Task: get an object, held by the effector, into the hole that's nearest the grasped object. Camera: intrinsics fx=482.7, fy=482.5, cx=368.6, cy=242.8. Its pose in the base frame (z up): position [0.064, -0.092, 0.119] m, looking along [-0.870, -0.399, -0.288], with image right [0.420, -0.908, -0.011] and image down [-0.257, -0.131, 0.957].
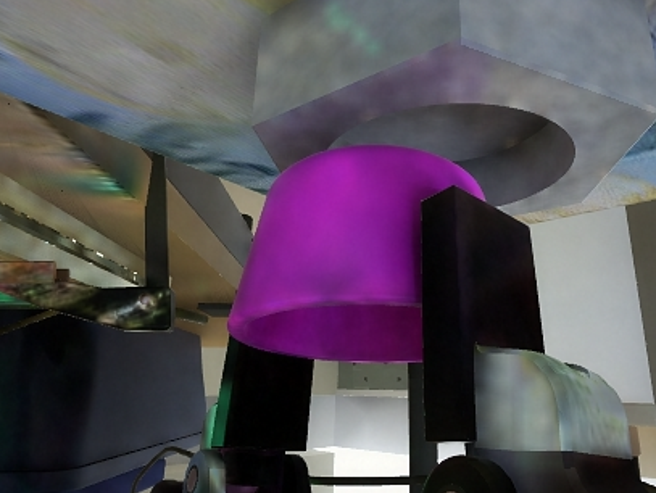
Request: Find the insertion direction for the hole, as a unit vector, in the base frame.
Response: [0.00, 0.00, -1.00]

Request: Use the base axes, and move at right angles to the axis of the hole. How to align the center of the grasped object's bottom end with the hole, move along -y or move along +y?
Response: -y

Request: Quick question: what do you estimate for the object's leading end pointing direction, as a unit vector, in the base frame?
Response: [-0.10, -0.05, -0.99]

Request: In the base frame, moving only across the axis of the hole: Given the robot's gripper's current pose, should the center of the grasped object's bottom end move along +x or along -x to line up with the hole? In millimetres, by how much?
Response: +x, 6 mm

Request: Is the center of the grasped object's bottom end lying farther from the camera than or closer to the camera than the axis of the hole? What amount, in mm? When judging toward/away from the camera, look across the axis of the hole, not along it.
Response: closer, 3 mm

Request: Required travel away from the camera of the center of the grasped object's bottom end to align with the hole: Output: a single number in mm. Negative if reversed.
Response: +3

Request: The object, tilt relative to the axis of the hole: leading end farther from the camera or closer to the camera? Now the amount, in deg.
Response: farther, 6°

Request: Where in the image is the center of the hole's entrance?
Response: [443, 172]

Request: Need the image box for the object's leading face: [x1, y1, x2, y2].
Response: [275, 138, 476, 236]

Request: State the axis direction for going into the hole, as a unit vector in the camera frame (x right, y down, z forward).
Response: [0.01, -0.96, 0.29]

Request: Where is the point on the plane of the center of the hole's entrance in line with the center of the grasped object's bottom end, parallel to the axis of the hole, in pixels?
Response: [375, 169]
